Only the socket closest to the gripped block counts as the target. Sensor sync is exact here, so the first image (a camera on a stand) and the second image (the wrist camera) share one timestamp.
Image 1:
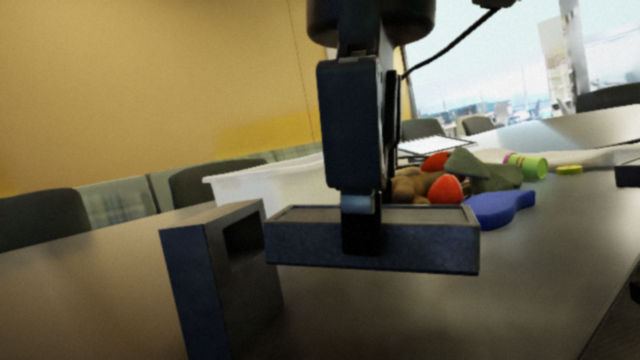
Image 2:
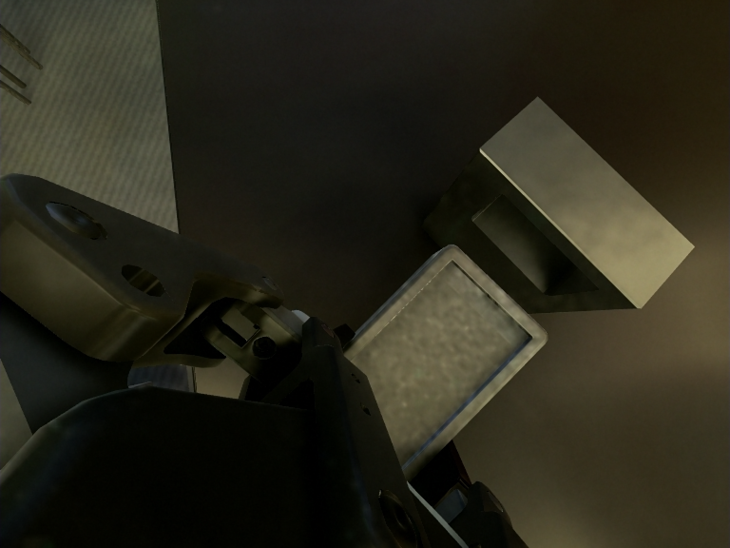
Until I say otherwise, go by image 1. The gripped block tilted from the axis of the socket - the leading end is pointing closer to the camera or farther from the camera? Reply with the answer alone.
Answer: Closer
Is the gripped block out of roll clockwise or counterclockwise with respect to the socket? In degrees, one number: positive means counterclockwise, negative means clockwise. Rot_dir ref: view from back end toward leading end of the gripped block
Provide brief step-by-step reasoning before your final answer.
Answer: Across its leading end, its midline runs from (276, 211) to (279, 252)
Matched to the socket, that would run from (276, 211) to (279, 252)
So it's rolled about 0°
Answer: 0
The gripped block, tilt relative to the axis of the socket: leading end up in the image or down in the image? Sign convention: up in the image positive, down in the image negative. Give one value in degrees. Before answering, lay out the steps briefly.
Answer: Leading end at (277, 231)
50 mm back along its center line: (349, 233)
If it were straight, that would be at (347, 224)
The difference has a component of 10.0 px down in the image
At about 1.56 px/mm, that's 10.0 / 1.56 = 6.4 mm
Its back end leans asin(6.4 / 50) = 7° that way, so its leading end points up in the image
Answer: +7
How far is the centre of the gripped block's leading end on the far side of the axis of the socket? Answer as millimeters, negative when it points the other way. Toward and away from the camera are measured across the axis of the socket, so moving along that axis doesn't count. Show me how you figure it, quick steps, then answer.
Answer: Image 1: leading end at (277, 231), socket at (246, 239)
Image 2: leading end at (487, 287), socket at (526, 249)
Let g be the gap along the axis, d the offset away from image 1's camera, and s the offset downward in image 1
s ≈ -2.5 mm
In image 1 it looks 21.4 mm out along the axis: 0.85 g + 0.52 d = 21.4
In image 2 it looks -0.1 mm across the axis (right is positive): 0.89 d - 0.46 s = -0.1
Solving: g = 26.0 mm, d = -1.4 mm
Answer: -1.4
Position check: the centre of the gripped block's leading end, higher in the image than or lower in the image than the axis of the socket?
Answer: Higher
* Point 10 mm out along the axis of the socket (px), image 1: (258, 237)
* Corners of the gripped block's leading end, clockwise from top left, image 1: (261, 220), (288, 204), (291, 241), (264, 264)
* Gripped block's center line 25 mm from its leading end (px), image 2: (444, 331)
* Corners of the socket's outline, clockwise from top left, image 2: (469, 218), (501, 191), (600, 289), (546, 296)
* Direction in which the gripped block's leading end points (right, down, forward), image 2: [0.71, -0.71, 0.02]
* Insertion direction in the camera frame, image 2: [0.73, -0.66, 0.16]
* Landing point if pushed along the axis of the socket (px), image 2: (529, 246)
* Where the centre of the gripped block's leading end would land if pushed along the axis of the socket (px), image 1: (245, 235)
